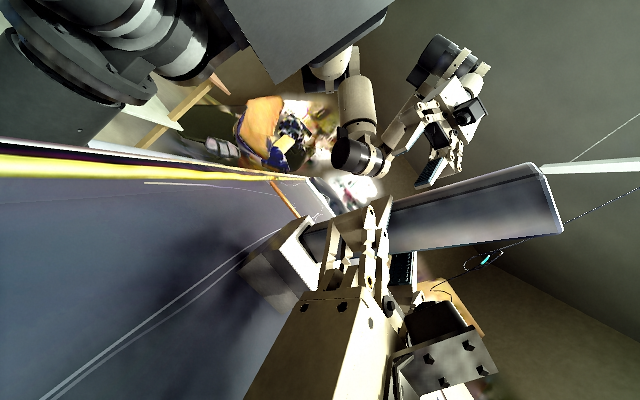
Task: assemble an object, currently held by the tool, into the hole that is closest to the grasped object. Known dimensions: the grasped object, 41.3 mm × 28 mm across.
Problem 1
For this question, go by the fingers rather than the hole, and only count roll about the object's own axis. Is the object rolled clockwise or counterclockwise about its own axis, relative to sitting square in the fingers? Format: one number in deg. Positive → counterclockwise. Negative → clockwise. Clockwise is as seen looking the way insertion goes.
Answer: -7
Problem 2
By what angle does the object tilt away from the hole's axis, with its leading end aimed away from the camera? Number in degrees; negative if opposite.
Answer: -1
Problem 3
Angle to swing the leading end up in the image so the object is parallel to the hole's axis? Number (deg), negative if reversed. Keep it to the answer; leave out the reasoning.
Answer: 0
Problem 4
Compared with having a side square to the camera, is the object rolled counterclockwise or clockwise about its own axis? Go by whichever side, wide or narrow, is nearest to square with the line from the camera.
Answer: Counterclockwise
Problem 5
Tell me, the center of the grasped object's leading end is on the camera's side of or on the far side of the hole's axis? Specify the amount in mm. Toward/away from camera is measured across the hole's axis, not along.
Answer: 2 mm to the far side
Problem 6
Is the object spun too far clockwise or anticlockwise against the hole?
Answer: clockwise
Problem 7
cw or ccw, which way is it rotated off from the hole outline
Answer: cw
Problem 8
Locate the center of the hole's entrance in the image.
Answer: (312, 244)
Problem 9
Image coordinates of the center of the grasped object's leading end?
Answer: (315, 243)
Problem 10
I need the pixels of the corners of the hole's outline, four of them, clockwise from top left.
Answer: (309, 223), (326, 248), (316, 265), (297, 238)
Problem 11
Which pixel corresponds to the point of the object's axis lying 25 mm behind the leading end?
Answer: (330, 240)
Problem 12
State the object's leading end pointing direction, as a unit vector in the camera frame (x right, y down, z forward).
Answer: [-0.72, 0.28, 0.64]
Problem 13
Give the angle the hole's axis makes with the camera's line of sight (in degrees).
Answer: 44
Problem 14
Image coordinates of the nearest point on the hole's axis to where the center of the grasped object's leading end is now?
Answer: (313, 243)
